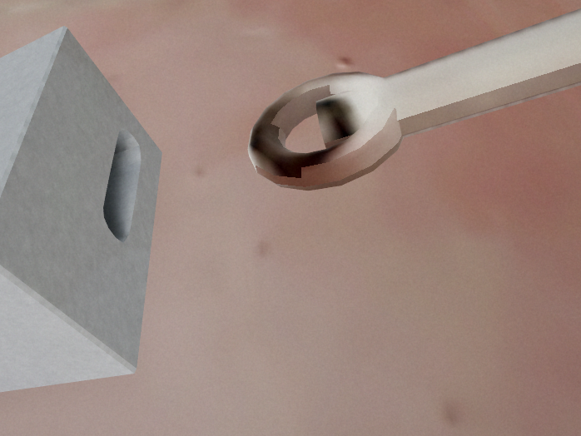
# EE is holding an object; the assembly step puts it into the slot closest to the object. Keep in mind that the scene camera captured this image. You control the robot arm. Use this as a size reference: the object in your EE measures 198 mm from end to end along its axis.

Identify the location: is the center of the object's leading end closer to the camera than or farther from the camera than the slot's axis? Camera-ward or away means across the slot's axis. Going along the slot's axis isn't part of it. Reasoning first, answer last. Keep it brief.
Leading end at (247, 152), slot at (124, 180)
Gap along the axis ≈ 27.7 mm
Pushed straight in, it lands at (130, 189)
Its miss has a component of 3.5 px farther from the camera
Scale that way ≈ 2.17 px/mm
Offset = 3.5 / 2.17 = 1.6 mm
=> Farther
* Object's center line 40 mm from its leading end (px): (473, 81)
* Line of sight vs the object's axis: 76°
